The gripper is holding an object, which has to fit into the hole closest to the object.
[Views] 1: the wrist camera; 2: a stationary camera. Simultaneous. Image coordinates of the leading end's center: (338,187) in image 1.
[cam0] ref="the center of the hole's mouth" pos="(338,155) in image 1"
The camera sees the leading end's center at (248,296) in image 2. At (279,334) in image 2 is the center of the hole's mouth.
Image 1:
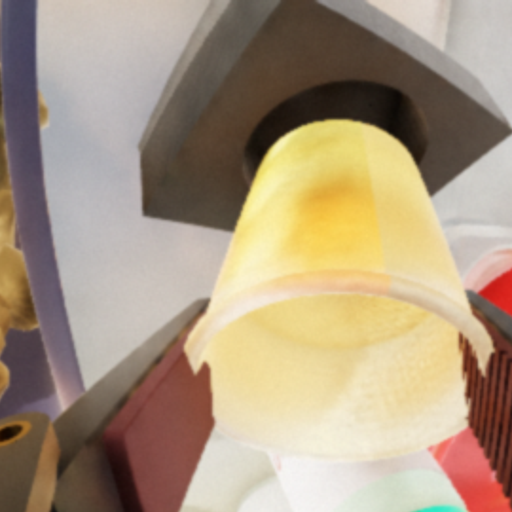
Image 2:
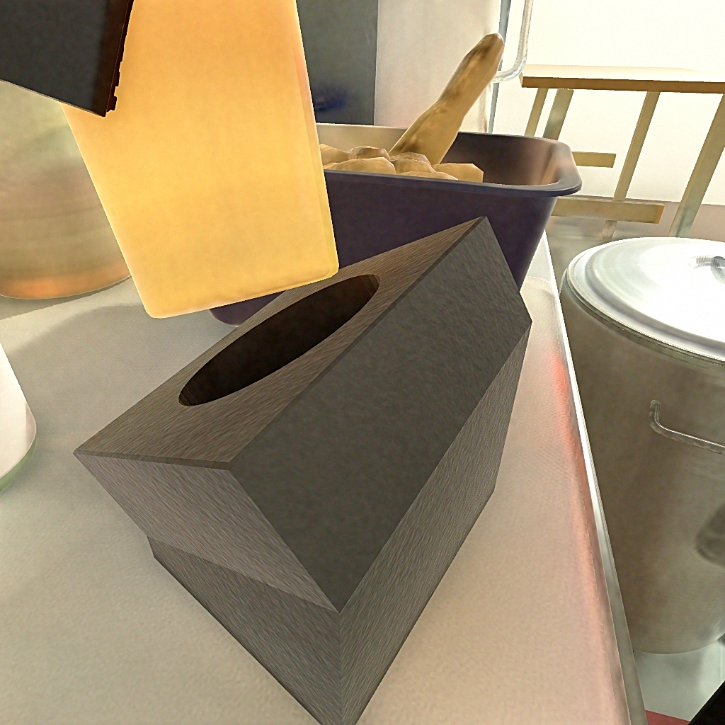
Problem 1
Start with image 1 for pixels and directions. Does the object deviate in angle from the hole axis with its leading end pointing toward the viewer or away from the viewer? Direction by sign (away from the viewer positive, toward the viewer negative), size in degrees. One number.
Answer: 17
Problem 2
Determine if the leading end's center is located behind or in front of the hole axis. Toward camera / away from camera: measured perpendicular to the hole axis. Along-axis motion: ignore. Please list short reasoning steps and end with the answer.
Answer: Image 1: leading end at (338,187), hole at (338,155)
Image 2: leading end at (248,296), hole at (279,334)
Let g be the gap along the axis, d the offset away from image 1's camera, and s the offset to the right in image 1
s ≈ -3.1 mm
In image 1 it looks 8.9 mm out along the axis: 0.71 g + 0.7 d + 0.01 s = 8.9
In image 2 it looks -1.3 mm across the axis (right is positive): -1.0 d - 0.08 s = -1.3
Solving: g = 11.1 mm, d = 1.5 mm
Final answer: behind
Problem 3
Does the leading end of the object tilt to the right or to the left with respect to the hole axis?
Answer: right
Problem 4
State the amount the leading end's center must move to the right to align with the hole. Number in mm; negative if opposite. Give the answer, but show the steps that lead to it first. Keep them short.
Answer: Leading end at (338,187), hole at (338,155)
Gap along the axis ≈ 11.0 mm
Pushed straight in, it lands at (329,162)
Its miss has a component of 10.6 px to the left
Scale that way ≈ 3.4 px/mm
Offset = 10.6 / 3.4 = 3.1 mm
Final answer: 3.1
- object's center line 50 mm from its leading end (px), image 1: (339,313)
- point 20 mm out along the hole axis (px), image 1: (356,202)
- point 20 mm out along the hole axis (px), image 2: (232,261)
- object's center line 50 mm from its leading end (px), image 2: (188,80)
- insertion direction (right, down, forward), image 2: [0.48, 0.81, 0.33]
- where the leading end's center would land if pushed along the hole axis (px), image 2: (273,334)
